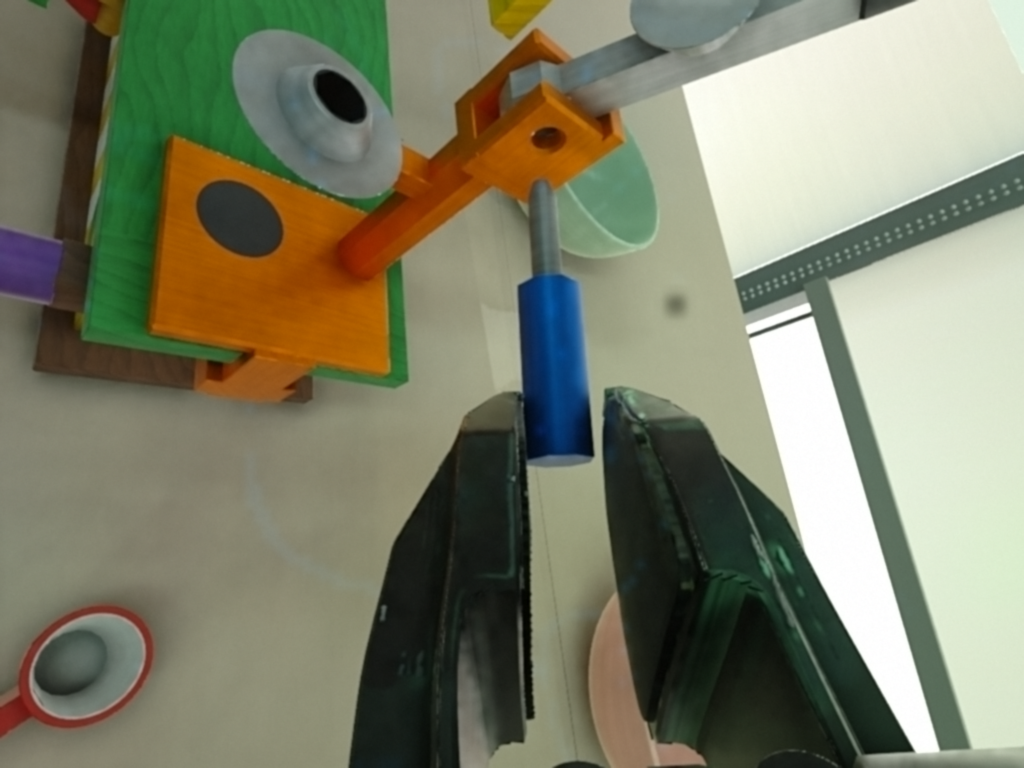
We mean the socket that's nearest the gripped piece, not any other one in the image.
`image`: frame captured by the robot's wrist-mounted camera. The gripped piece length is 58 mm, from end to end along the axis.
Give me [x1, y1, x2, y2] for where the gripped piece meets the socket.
[400, 90, 680, 370]
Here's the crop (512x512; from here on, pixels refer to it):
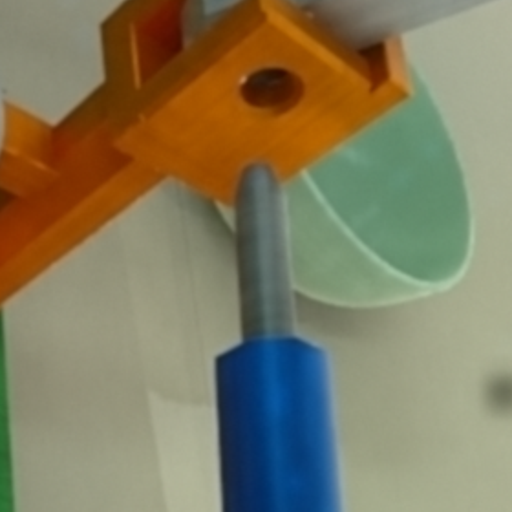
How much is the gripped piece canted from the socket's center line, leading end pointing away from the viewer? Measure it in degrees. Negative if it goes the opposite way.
1
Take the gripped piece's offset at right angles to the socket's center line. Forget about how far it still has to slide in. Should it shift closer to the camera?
Yes
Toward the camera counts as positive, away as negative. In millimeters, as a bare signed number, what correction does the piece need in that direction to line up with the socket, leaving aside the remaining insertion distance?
1.4
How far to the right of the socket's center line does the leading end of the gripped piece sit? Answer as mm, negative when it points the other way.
-2.5
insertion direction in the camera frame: [-0.10, -0.95, 0.30]
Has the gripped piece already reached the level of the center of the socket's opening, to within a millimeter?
no
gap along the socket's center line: 9.0 mm
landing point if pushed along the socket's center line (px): [248, 104]
